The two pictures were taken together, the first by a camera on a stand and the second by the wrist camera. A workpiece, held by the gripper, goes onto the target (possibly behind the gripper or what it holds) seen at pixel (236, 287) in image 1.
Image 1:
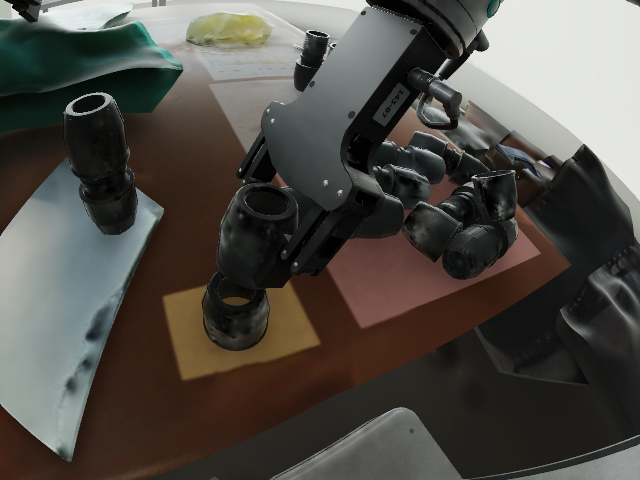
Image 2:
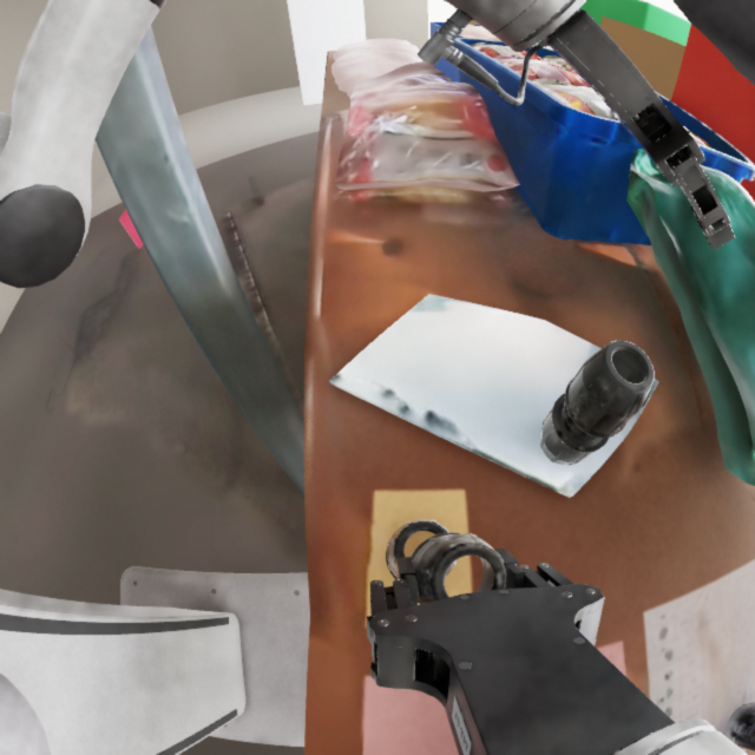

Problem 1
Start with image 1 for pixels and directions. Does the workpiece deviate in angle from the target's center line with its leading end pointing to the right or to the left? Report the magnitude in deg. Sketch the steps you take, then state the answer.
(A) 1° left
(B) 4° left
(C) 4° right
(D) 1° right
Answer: Leading end at (253, 259)
30 mm back along its center line: (261, 223)
If it were straight, that would be at (257, 227)
The difference has a component of 4.1 px to the right
At about 1.81 px/mm, that's 4.1 / 1.81 = 2.3 mm
Its upper end leans asin(2.3 / 30) = 4° that way, so its leading end points to the left
Final answer: B
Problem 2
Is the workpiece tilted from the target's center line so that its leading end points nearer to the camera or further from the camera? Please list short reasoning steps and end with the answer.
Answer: If it were straight, the workpiece would be seen about 37° from end-on
It's seen about 44° from end-on
Its upper end leans 44 - 37 = 7° further from the camera, so its leading end points nearer to the camera
Final answer: Nearer
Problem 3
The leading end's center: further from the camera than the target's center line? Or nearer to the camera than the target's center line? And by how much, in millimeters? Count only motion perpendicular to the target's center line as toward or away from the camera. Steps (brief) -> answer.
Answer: Leading end at (253, 259), target at (236, 287)
Gap along the axis ≈ 6.3 mm
Pushed straight on, it lands at (252, 265)
Its miss has a component of 23.6 px further from the camera
Scale that way ≈ 1.36 px/mm
Offset = 23.6 / 1.36 = 17.4 mm
Final answer: Further, 17.4 mm
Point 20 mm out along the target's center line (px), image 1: (237, 268)
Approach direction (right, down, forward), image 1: [-0.22, 0.64, 0.74]
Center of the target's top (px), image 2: (424, 549)
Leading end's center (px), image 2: (448, 573)
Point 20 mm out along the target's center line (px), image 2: (426, 546)
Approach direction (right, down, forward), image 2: [0.05, 0.53, 0.85]
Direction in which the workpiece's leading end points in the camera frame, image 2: [-0.03, 0.43, 0.90]
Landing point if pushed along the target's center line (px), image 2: (447, 573)
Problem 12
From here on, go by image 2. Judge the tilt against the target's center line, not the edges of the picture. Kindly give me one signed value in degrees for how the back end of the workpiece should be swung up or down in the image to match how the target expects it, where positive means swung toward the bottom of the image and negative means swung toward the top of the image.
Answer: -7°
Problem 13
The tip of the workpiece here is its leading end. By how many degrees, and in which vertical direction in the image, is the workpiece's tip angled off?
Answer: 7° up
